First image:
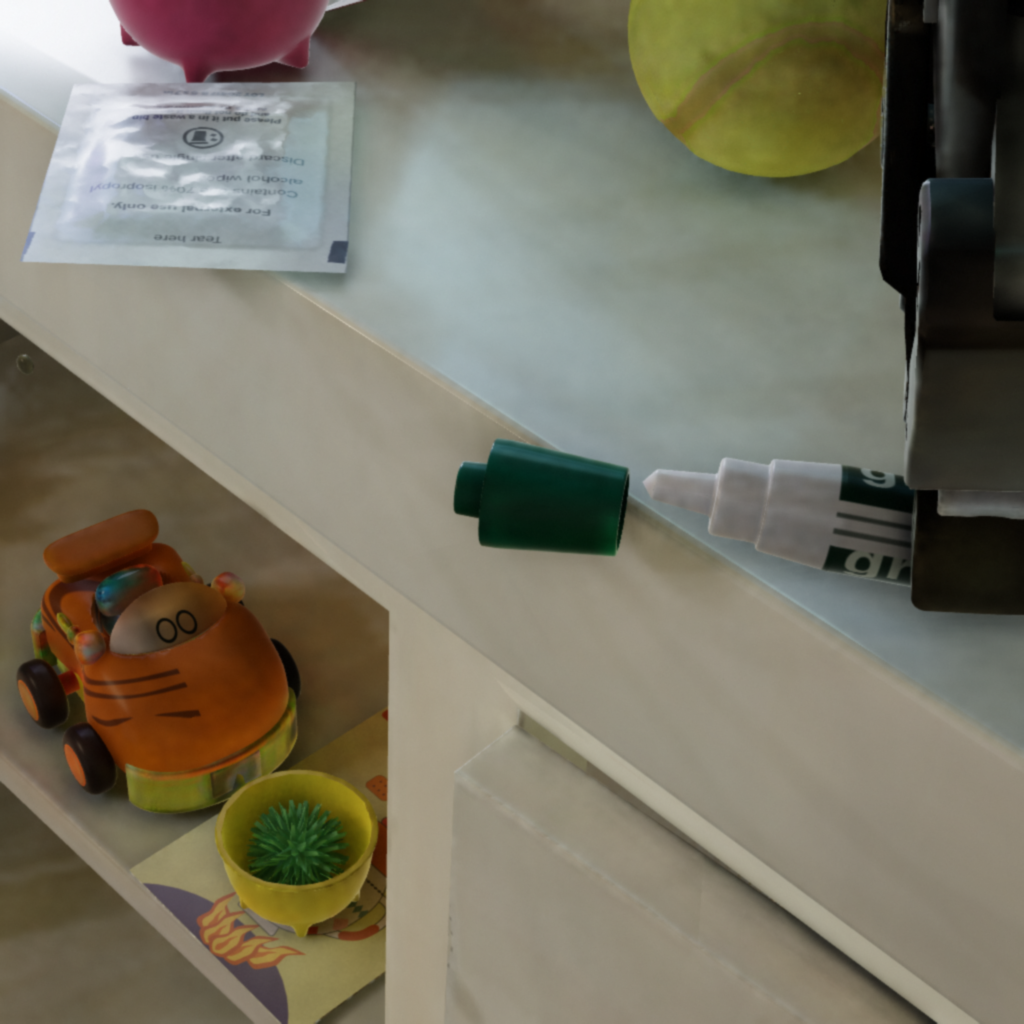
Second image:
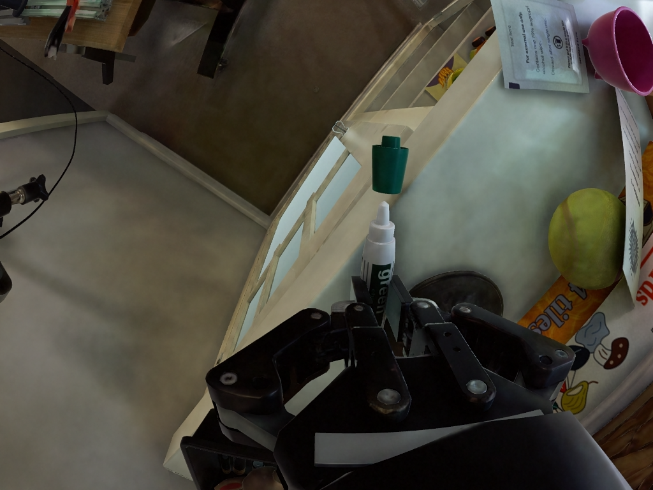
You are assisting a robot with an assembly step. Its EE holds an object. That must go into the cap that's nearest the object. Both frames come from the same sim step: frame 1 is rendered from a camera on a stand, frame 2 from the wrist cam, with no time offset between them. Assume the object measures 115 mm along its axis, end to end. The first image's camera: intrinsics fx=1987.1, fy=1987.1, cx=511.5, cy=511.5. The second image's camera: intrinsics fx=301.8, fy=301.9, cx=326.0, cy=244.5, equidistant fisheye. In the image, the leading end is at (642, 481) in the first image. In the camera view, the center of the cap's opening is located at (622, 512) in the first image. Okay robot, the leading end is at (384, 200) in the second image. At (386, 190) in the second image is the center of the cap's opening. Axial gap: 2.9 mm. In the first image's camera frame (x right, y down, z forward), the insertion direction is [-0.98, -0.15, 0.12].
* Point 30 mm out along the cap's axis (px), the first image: (801, 539)
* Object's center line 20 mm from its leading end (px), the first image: (763, 504)
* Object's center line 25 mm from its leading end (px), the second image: (379, 246)
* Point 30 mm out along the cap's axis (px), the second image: (380, 244)
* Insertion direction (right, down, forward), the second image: [0.04, -0.92, -0.40]
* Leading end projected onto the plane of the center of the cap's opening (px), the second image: (384, 194)
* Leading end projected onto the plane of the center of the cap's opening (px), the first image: (624, 479)

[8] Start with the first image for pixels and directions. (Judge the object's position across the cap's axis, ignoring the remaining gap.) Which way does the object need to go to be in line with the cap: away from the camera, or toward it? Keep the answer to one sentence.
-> It needs to go away from the camera.

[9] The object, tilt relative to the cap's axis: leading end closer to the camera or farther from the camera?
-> Closer

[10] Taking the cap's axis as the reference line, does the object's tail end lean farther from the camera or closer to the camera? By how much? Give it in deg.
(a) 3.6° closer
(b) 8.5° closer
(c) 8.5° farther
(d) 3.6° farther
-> d

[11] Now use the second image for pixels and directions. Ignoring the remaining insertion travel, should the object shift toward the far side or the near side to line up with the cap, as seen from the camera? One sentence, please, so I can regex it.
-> It should shift toward the far side.
